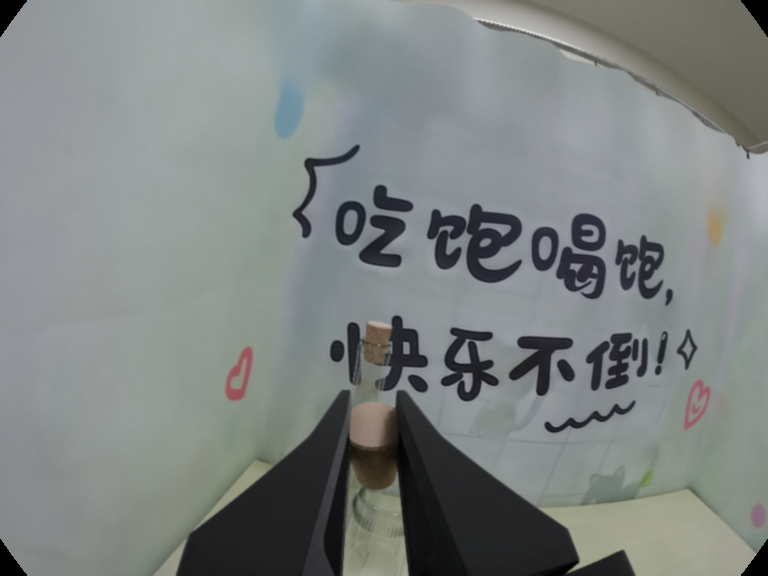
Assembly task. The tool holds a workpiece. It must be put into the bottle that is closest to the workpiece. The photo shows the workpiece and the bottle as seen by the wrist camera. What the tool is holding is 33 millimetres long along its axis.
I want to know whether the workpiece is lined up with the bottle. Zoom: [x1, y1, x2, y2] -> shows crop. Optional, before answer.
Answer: [300, 400, 460, 560]
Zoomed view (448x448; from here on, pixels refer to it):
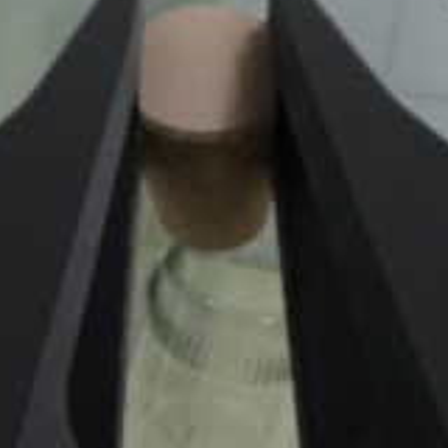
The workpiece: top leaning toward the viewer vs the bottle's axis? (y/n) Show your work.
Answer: If it were straight, the workpiece would be seen about 52° from end-on
It's seen about 32° from end-on
Its top leans 52 - 32 = 20° toward the viewer, so its leading end points away from the viewer
=> Yes
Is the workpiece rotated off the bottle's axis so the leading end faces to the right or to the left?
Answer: Right
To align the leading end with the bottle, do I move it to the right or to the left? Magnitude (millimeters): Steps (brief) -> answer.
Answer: Leading end at (213, 207), bottle at (259, 257)
Gap along the axis ≈ 6.5 mm
Pushed straight in, it lands at (206, 239)
Its miss has a component of 55.9 px to the left
Scale that way ≈ 6.72 px/mm
Offset = 55.9 / 6.72 = 8.3 mm
=> Right, 8.3 mm
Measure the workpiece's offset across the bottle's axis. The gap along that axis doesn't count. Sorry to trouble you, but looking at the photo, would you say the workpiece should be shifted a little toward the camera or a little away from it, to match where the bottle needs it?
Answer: toward
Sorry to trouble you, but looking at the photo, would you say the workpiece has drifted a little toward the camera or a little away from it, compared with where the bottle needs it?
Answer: away
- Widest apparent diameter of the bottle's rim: 149 px
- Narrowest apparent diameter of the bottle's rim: 90 px
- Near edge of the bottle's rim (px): (249, 304)
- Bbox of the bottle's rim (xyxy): [186, 213, 332, 306]
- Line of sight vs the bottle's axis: 50 deg
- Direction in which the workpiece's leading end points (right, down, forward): [0.01, 0.91, 0.41]
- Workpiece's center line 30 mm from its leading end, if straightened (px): (251, 37)
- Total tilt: 22 deg
